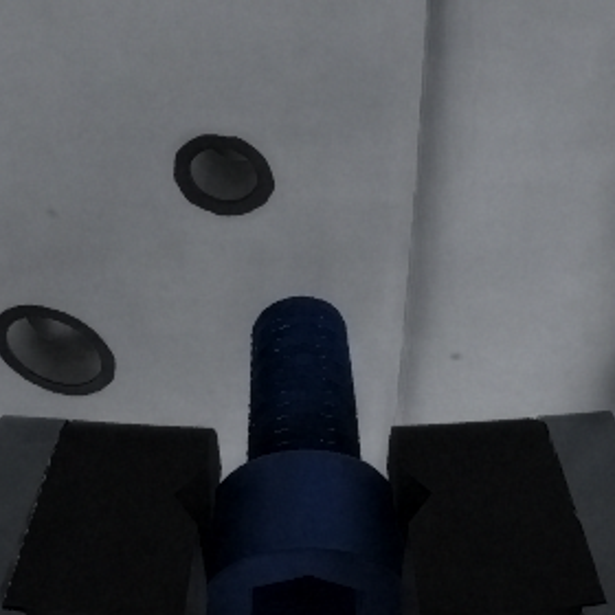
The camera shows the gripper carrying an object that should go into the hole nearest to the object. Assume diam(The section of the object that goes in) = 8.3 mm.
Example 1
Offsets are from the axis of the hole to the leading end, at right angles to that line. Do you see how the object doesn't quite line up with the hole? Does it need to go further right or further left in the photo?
It needs to go further left.
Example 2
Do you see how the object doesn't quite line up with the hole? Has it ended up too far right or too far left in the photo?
It's ended up too far right.
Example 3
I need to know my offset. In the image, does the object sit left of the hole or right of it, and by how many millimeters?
Right of it, 11 mm
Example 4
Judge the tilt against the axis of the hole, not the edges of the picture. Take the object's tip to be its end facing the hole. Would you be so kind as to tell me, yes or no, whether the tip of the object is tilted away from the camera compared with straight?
Yes
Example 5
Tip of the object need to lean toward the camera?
Yes
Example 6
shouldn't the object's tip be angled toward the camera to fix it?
yes
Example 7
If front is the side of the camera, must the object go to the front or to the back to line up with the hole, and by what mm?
To the back, 11 mm.
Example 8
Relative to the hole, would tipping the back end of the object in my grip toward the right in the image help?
No
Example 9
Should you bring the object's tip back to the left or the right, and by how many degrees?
The right, 5°
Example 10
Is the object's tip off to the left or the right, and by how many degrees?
The left, 5°
